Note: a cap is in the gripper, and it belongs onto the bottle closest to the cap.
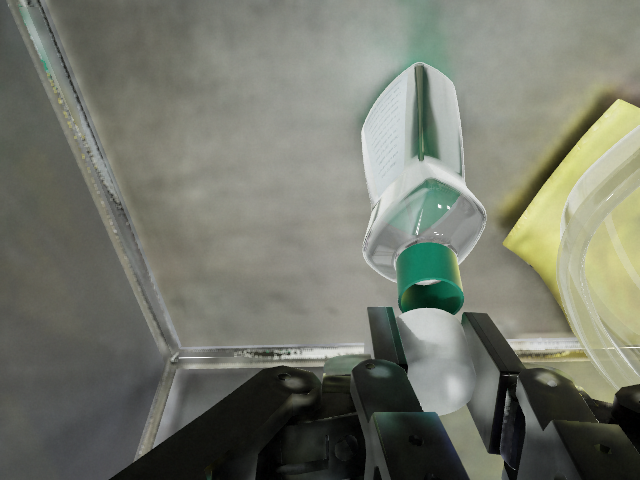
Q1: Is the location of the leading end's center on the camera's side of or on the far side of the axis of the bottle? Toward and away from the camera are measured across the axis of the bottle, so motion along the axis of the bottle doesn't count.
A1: Camera's side

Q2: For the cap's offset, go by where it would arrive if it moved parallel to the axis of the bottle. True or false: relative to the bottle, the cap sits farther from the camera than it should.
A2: False
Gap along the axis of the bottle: 17 mm
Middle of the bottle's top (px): [430, 301]
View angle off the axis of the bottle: 47°
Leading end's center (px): [423, 338]

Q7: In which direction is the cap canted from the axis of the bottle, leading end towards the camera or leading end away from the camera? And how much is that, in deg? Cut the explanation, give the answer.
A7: 5° away
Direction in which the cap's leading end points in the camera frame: [0.00, -0.57, 0.82]
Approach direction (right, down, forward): [0.05, -0.65, 0.76]
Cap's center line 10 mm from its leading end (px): [428, 364]
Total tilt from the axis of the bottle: 7°
